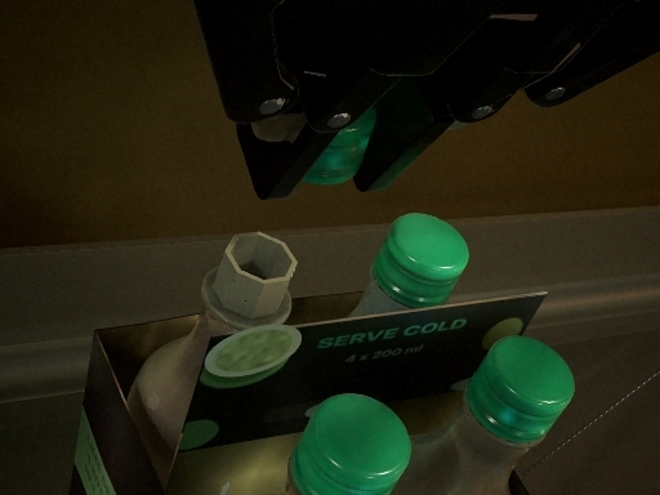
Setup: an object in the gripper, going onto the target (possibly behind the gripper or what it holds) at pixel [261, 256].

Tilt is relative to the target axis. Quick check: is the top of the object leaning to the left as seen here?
Yes.
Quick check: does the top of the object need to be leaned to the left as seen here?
No.
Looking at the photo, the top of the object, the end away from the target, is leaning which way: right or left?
left
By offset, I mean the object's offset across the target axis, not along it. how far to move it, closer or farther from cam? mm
closer, 3 mm
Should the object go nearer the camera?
Yes
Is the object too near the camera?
No
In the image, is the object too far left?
No
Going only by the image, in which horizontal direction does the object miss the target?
Rightward
